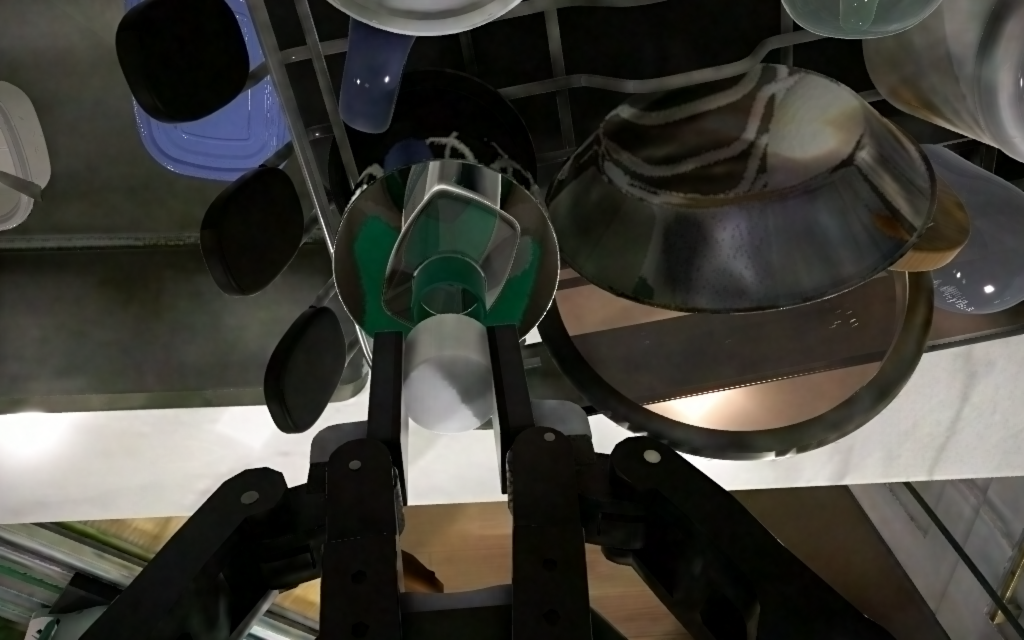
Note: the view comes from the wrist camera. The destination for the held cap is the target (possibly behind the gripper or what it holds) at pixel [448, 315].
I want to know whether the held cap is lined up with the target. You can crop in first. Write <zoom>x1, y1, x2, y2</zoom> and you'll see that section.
<zoom>370, 240, 540, 410</zoom>
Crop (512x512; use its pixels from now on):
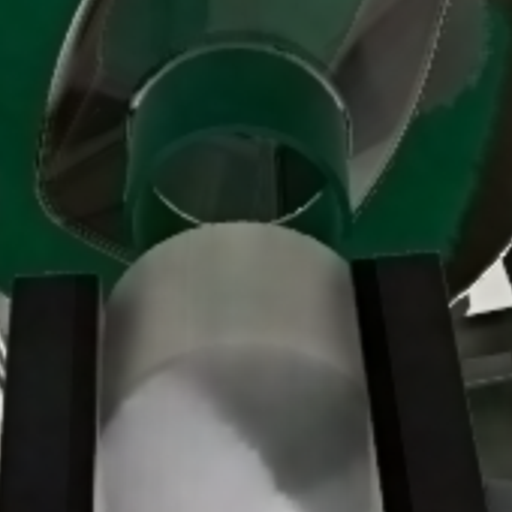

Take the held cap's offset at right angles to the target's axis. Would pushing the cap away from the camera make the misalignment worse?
Yes

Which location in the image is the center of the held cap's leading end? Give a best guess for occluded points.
(240, 341)

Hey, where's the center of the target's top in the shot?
(237, 227)

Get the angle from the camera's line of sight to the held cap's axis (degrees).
33 degrees

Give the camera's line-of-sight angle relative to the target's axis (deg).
29 degrees

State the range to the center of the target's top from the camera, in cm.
19.8 cm

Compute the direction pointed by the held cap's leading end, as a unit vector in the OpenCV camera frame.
[-0.08, -0.51, 0.86]

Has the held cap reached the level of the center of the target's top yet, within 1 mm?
No

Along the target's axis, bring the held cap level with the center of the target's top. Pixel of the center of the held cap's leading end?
(240, 259)

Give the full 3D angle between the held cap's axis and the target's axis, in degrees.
1 degree
